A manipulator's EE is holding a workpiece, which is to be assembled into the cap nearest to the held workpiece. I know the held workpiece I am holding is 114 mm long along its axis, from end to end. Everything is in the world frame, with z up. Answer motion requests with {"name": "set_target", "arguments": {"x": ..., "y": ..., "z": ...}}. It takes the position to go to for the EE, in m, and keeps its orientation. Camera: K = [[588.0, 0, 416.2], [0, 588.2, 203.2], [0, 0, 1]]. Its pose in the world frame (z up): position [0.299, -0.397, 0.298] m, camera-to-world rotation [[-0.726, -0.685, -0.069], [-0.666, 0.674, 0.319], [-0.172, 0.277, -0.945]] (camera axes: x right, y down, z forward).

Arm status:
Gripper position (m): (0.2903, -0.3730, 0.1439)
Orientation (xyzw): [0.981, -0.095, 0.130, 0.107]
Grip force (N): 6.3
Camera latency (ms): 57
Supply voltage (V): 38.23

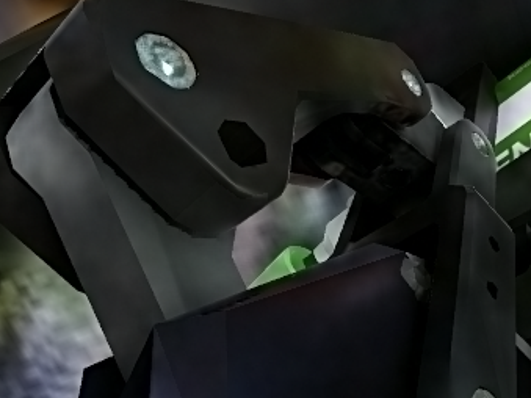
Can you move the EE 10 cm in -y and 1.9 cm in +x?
{"name": "set_target", "arguments": {"x": 0.3093, "y": -0.4730, "z": 0.1439}}

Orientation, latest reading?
[0.981, -0.095, 0.130, 0.107]

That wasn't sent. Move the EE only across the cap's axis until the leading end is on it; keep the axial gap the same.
{"name": "set_target", "arguments": {"x": 0.2897, "y": -0.3730, "z": 0.1389}}
